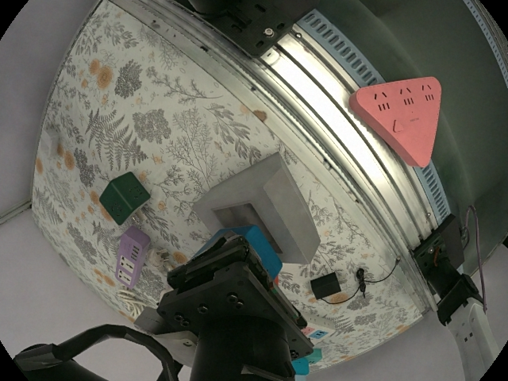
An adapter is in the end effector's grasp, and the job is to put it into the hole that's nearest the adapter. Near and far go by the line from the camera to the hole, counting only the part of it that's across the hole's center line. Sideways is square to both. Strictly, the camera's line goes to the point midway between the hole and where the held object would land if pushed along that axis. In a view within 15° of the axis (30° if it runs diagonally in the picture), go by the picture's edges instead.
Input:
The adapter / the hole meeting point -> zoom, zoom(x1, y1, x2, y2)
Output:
zoom(170, 200, 320, 350)
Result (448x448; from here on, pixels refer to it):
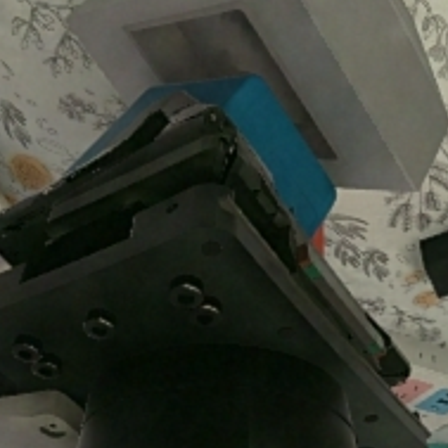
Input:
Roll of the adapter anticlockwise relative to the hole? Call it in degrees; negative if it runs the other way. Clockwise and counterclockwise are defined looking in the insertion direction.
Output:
1
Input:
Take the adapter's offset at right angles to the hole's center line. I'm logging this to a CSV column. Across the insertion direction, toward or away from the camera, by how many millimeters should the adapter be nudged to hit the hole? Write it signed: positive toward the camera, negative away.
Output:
14.3
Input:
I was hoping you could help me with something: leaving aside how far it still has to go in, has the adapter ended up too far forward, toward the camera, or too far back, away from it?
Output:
back
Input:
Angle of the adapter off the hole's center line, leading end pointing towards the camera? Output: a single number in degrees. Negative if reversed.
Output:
-1
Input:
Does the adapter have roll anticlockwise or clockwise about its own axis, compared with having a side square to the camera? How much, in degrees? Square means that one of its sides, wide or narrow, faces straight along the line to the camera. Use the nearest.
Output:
clockwise, 31°
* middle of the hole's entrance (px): [228, 94]
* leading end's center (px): [244, 136]
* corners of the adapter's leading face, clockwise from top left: [157, 83], [261, 70], [340, 190], [232, 184]
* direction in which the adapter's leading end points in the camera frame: [0.53, -0.53, 0.67]
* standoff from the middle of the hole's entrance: 1.4 mm
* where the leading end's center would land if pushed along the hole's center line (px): [246, 133]
